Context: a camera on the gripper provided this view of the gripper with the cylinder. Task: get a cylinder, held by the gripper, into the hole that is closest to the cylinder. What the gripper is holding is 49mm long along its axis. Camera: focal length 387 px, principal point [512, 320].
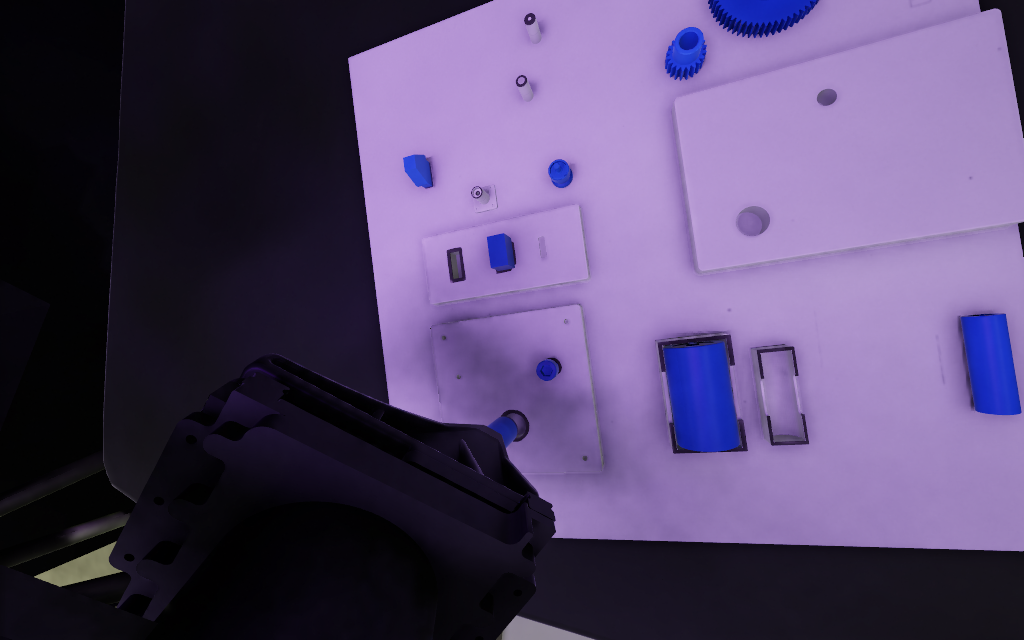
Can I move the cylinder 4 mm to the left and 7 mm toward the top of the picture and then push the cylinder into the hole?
No. That move goes the wrong way. Move the cylinder 4 mm to the left and 7 mm toward the bottom of the picture. Then push it straight in.
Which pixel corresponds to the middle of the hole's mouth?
[514, 425]
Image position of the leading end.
[505, 429]
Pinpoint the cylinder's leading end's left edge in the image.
[492, 428]
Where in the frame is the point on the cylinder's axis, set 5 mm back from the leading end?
[502, 431]
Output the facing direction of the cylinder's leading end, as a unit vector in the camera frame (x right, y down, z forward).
[0.31, -0.02, 0.95]
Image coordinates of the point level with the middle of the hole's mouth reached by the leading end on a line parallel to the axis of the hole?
[520, 415]
